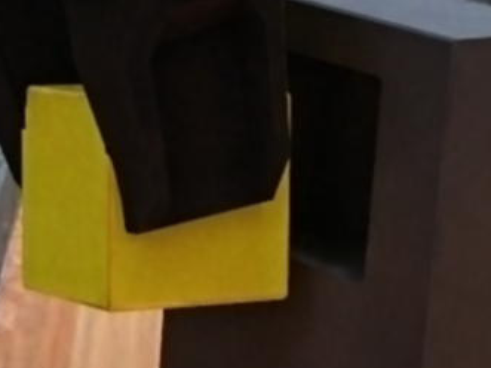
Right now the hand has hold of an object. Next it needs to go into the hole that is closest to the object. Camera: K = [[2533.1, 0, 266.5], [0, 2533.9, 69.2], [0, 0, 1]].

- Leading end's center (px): [240, 186]
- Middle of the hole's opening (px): [307, 160]
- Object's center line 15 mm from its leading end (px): [151, 191]
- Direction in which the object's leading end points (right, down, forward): [0.85, -0.02, 0.52]
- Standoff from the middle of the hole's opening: 6.0 mm
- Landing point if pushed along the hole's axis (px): [271, 183]
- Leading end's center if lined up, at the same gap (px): [275, 163]
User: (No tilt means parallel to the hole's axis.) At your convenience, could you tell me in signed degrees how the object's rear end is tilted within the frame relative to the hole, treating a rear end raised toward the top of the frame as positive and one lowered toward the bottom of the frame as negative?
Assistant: +3°
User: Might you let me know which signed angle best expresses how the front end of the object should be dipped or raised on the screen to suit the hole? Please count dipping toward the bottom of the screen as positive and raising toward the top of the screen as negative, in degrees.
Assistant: -3°
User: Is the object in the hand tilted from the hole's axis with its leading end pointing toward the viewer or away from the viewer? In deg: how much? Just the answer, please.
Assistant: 8° toward
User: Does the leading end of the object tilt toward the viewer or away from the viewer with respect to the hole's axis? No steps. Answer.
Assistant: Toward
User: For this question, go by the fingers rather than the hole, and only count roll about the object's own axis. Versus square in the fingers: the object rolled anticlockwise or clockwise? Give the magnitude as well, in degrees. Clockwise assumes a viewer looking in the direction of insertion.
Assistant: 1° clockwise
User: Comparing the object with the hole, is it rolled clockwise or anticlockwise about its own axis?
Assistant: Anticlockwise
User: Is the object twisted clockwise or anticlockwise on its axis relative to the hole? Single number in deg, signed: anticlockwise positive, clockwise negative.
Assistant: 8
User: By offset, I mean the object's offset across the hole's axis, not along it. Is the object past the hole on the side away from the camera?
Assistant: Yes
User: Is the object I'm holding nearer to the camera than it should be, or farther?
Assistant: It's farther than it should be.
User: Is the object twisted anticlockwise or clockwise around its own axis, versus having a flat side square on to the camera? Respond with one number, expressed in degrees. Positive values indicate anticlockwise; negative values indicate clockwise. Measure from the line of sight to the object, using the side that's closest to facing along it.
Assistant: -7
